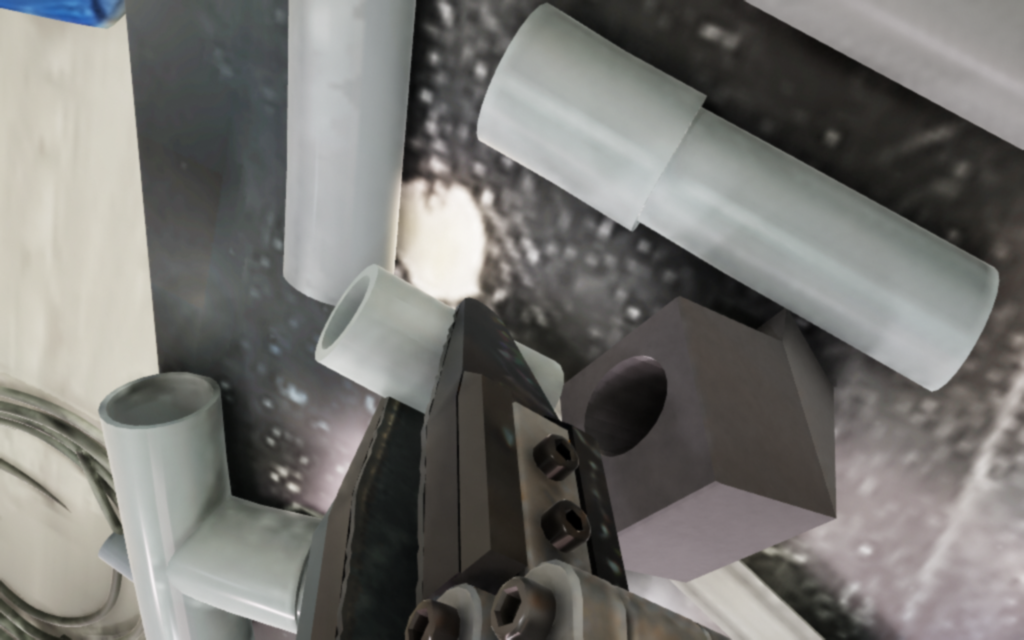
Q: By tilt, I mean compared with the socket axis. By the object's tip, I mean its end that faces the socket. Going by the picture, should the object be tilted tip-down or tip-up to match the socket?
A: tip-up

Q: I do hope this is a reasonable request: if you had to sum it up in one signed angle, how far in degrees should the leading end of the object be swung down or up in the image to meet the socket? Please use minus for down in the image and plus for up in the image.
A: +9°

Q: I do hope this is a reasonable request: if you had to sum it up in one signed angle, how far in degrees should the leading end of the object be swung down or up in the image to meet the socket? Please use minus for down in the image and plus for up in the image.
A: +9°

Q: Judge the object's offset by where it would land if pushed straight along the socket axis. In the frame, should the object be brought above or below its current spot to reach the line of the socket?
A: Above

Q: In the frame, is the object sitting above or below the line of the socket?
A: Below

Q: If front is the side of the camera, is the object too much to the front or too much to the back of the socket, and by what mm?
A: Too much to the back, 3 mm.

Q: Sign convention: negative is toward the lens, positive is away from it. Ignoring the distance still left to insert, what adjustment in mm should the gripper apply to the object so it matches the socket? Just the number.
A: -3

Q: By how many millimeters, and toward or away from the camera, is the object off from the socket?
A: 3 mm away from the camera.
